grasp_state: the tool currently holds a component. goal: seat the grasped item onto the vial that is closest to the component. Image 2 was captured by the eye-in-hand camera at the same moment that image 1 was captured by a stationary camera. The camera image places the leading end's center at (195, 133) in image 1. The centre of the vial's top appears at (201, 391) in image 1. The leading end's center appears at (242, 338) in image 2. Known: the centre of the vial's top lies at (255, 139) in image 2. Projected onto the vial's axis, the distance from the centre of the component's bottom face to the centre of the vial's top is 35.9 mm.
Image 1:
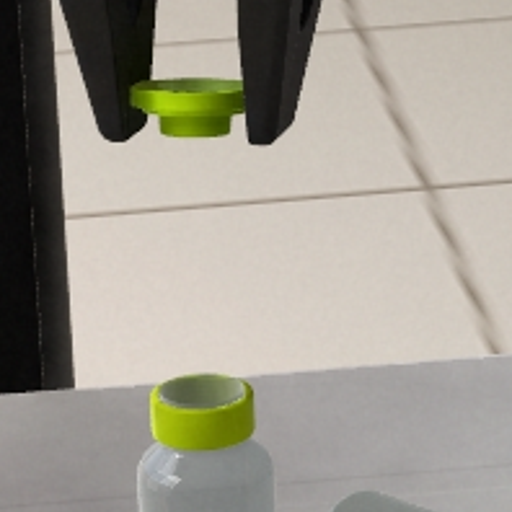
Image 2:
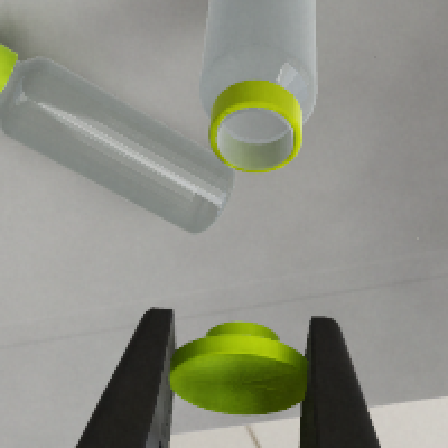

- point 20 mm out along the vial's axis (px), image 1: (195, 253)
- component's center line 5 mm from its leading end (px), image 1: (195, 96)
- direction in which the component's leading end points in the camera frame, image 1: [0.00, 0.98, 0.21]
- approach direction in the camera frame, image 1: [0.04, 0.92, 0.39]
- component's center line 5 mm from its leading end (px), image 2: (240, 375)
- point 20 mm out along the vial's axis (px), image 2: (249, 233)
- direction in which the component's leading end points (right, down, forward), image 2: [0.04, -0.80, 0.60]
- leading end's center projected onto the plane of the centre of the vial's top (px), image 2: (254, 153)
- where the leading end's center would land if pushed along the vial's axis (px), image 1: (206, 384)
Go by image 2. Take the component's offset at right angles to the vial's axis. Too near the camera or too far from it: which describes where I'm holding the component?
Too far from it.
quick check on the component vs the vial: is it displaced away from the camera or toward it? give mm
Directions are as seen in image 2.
away from the camera, 3 mm
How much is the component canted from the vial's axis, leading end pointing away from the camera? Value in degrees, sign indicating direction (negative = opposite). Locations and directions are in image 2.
-11.1
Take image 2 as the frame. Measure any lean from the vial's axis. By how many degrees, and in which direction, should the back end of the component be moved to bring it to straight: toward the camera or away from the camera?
11.1°, toward the camera
